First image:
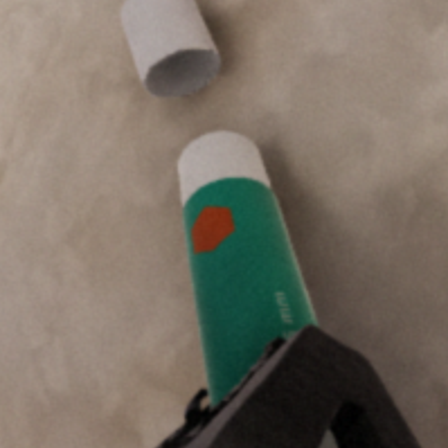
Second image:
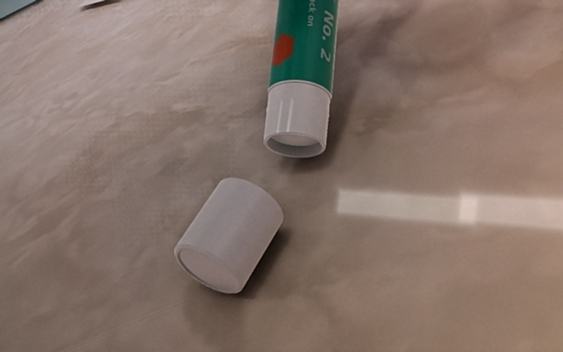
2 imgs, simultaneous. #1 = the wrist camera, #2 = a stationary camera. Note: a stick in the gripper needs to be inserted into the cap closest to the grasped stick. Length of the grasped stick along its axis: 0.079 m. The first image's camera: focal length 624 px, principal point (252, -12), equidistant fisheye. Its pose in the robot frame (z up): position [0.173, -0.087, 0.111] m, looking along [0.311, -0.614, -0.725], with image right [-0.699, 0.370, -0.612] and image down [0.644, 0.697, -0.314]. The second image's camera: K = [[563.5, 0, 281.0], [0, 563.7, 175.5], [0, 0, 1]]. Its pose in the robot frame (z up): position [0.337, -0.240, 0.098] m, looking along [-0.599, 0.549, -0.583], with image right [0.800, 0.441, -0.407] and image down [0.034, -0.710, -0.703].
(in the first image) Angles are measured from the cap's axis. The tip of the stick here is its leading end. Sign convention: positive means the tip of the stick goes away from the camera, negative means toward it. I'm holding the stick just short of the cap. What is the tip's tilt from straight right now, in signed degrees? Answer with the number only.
26
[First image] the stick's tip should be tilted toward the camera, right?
yes
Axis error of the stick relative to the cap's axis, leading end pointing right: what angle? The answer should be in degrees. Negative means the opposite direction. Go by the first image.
6
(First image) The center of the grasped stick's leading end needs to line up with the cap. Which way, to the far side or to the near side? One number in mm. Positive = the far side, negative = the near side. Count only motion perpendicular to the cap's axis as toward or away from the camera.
-1.8
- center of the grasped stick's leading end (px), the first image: (219, 163)
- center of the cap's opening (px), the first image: (182, 74)
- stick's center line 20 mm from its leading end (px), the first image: (233, 227)
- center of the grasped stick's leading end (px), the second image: (294, 146)
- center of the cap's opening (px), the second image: (250, 203)
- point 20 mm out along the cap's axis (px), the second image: (283, 151)
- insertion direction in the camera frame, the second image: [-0.44, 0.71, -0.55]
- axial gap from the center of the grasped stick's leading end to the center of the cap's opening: 23.8 mm
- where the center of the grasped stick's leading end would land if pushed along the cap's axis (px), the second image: (255, 208)
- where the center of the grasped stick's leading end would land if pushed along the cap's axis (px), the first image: (184, 77)
